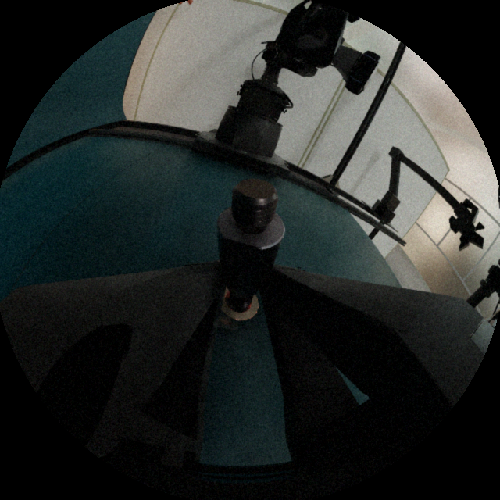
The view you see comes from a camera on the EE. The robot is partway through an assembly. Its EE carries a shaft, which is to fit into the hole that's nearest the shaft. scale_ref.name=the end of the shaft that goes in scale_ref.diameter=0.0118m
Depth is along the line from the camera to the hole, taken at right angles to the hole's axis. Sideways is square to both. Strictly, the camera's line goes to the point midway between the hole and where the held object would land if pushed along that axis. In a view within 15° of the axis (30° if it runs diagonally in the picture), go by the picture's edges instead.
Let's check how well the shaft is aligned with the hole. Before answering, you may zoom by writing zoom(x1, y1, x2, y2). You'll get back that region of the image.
zoom(210, 240, 310, 340)
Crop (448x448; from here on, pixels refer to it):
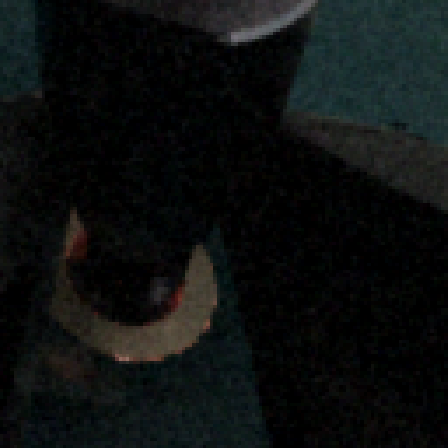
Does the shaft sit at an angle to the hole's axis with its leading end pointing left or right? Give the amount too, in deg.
right, 10°
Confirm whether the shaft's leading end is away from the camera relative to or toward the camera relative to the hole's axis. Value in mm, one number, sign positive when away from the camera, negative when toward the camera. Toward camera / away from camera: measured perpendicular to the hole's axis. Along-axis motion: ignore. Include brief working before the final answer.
Leading end at (138, 268), hole at (126, 270)
Gap along the axis ≈ 4.5 mm
Pushed straight in, it lands at (126, 285)
Its miss has a component of 12.2 px toward the camera
Scale that way ≈ 6.43 px/mm
Offset = 12.2 / 6.43 = 1.9 mm
=> -1.9
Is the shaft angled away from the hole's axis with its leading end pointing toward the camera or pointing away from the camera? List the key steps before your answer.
Leading end at (138, 268)
30 mm back along its center line: (157, 135)
If it were straight, that would be at (242, 108)
The difference has a component of 56.7 px toward the camera
At about 7.4 px/mm, that's 56.7 / 7.4 = 7.7 mm
Its back end leans asin(7.7 / 30) = 15° that way, so its leading end points away from the camera
=> away
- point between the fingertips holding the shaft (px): (149, 130)
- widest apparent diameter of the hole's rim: 121 px
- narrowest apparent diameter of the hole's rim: 97 px
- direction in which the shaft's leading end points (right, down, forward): [-0.10, 0.63, 0.77]
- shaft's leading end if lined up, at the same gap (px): (138, 253)
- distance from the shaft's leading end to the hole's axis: 2.2 mm
